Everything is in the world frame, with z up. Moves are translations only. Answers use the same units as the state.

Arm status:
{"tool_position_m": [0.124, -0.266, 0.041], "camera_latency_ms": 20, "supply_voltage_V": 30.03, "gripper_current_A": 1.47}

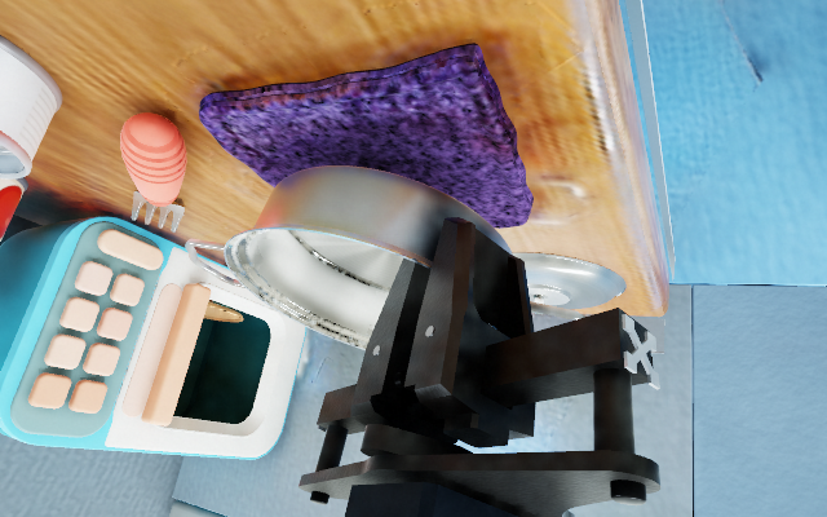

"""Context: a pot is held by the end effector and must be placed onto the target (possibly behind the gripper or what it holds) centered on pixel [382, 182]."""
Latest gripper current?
1.47 A

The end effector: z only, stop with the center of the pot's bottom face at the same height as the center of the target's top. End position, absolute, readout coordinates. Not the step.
[0.124, -0.266, 0.013]
